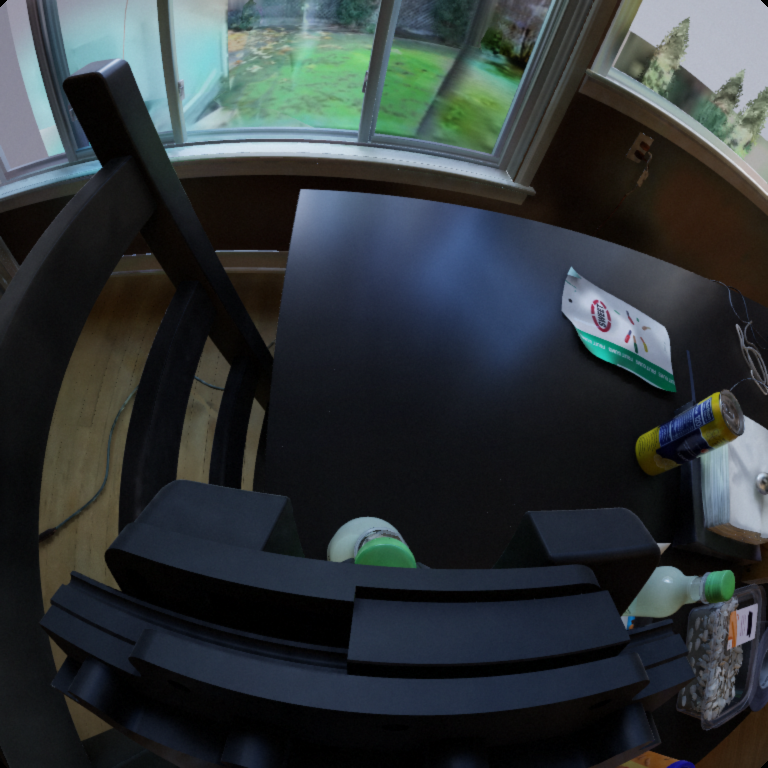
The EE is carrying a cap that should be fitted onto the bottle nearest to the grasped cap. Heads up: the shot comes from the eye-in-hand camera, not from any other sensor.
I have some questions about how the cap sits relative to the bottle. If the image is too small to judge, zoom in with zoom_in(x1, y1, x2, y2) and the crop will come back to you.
zoom_in(290, 490, 430, 630)
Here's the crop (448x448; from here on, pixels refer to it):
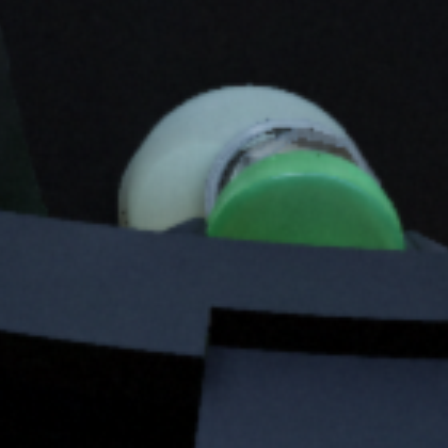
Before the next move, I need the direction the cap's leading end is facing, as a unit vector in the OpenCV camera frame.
[-0.01, 0.29, 0.96]
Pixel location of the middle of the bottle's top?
(311, 197)
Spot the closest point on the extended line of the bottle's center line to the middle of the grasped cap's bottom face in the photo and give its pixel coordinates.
(321, 196)
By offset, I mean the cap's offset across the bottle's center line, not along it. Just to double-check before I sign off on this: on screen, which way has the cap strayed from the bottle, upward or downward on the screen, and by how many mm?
Downward, 6.4 mm
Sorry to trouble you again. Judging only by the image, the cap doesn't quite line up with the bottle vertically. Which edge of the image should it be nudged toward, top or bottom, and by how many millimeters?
Top, 6.4 mm
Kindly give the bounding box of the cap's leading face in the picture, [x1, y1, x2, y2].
[206, 150, 399, 332]
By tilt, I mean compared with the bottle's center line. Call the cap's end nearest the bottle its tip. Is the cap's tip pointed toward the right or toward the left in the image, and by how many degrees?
Toward the right, 9°
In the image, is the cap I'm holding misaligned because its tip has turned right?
Yes
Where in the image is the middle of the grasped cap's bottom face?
(302, 242)
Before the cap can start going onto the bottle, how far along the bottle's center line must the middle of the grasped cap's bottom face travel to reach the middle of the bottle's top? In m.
Can't tell exactly when looking along the axis: roughly 0.0000 to 0.0180 m. A side view would settle it.
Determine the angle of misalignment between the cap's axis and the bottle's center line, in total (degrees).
14°
